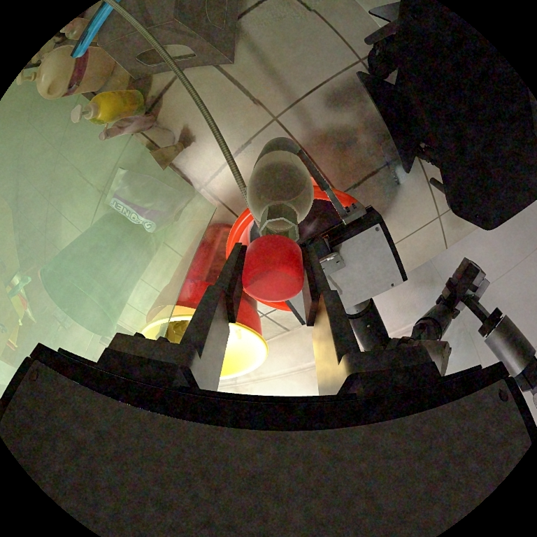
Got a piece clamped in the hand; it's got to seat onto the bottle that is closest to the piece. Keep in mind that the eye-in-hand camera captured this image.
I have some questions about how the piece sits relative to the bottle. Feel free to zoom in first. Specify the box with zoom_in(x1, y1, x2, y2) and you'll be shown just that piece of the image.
zoom_in(230, 200, 330, 300)
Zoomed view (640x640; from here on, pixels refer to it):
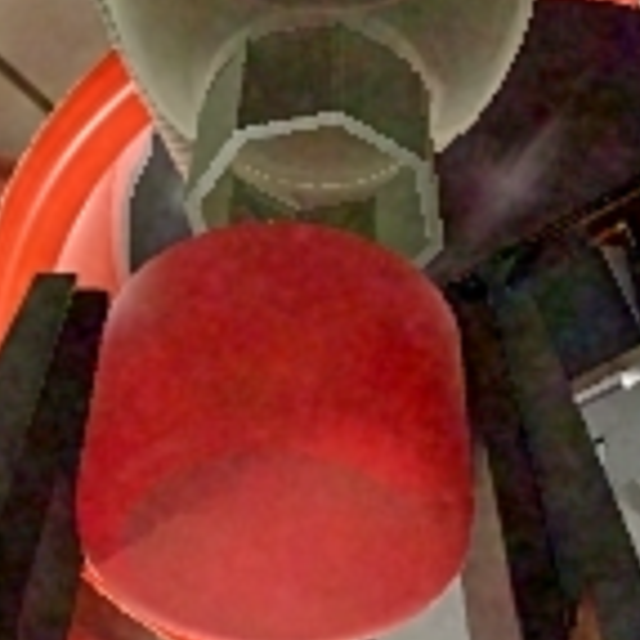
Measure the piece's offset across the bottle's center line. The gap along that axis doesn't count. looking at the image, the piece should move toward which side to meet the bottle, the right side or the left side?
the right side
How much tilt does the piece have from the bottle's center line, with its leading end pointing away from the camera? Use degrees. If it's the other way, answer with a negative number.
-5
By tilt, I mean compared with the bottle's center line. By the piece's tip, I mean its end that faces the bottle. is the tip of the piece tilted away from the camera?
no
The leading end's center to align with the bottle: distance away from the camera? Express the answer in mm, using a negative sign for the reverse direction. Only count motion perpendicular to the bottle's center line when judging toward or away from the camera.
0
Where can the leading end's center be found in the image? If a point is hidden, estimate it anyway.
(282, 348)
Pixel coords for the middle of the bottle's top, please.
(314, 224)
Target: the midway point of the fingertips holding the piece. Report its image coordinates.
(280, 366)
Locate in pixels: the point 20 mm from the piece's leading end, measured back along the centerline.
(274, 524)
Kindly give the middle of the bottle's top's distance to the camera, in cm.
13.9 cm
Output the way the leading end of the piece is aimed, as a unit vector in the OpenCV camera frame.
[0.05, -0.73, 0.68]
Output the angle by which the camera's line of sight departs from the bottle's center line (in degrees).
33 degrees
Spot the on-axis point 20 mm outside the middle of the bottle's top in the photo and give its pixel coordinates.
(312, 349)
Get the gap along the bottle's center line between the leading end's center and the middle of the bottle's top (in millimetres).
19 mm
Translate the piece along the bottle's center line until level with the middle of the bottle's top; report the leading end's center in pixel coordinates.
(287, 226)
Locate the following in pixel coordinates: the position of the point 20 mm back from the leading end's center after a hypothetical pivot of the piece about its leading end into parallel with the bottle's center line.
(274, 509)
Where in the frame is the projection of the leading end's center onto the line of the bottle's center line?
(312, 346)
